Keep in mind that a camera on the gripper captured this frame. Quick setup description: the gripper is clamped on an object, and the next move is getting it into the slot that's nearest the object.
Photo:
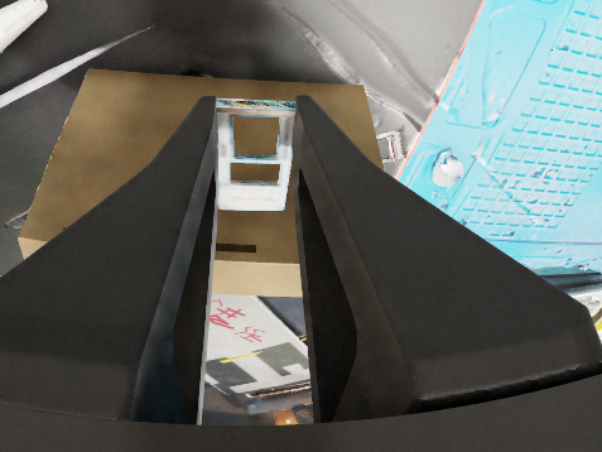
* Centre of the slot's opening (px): [222, 247]
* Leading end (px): [250, 208]
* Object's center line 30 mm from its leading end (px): [257, 128]
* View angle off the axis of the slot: 38.6°
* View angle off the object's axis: 33.3°
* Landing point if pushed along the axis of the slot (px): [246, 250]
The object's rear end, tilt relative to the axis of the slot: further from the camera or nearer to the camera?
Nearer
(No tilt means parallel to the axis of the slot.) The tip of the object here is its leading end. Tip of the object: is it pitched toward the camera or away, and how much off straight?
Away, 9.2°
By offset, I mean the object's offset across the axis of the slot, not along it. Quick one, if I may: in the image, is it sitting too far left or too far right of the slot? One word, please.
right
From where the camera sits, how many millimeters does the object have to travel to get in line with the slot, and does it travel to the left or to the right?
6 mm, to the left
